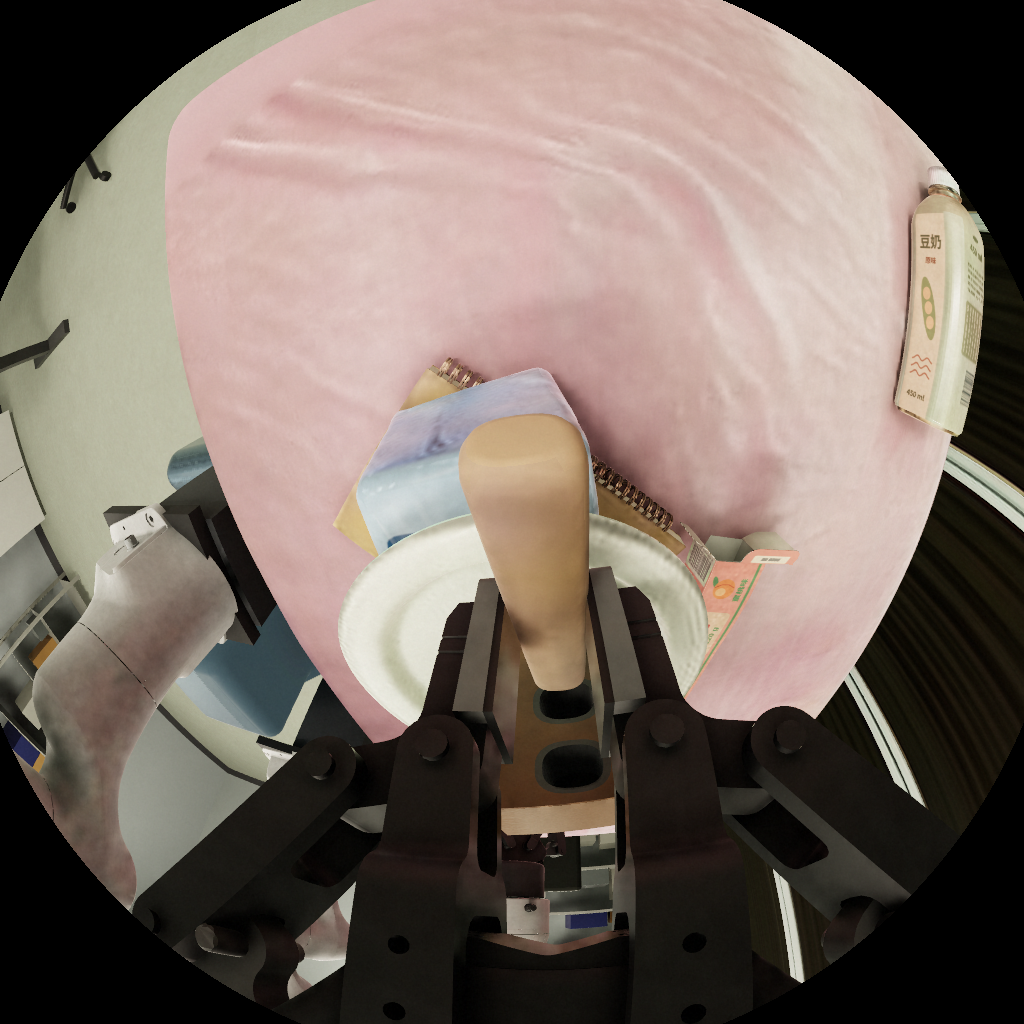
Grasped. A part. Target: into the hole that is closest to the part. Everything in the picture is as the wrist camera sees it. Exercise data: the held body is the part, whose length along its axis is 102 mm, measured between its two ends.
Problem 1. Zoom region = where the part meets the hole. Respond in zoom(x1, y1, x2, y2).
zoom(450, 420, 750, 720)
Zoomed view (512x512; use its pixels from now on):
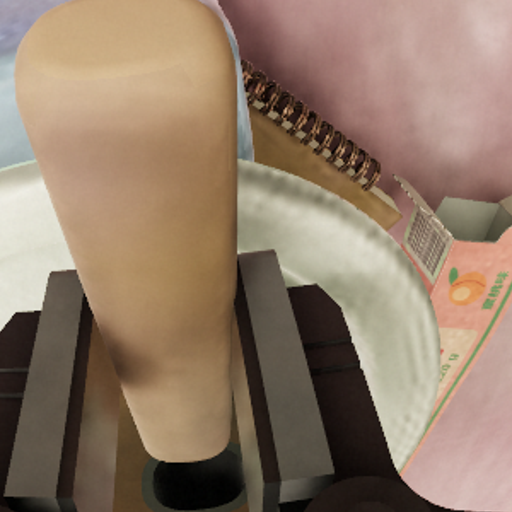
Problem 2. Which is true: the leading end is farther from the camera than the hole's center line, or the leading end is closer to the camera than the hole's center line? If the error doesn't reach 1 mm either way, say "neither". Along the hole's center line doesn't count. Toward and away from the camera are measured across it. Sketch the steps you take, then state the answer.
Leading end at (186,433), hole at (198,478)
Gap along the axis ≈ 22.1 mm
Pushed straight in, it lands at (197,486)
Its miss has a component of 7.9 px closer to the camera
Scale that way ≈ 3.52 px/mm
Offset = 7.9 / 3.52 = 2.2 mm
So: closer
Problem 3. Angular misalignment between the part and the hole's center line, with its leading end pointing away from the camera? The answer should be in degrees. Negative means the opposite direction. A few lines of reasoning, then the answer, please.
If it were straight, the part would be seen about 37° from end-on
It's seen about 17° from end-on
Its rear end leans 37 - 17 = 20° closer to the camera, so its leading end points farther from the camera
So: 20
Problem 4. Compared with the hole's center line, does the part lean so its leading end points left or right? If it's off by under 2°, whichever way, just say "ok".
ok
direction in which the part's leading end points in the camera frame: [0.15, 0.65, 0.74]
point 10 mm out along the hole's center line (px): (193,455)
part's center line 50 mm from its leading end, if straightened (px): (146,245)
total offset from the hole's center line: 2.3 mm
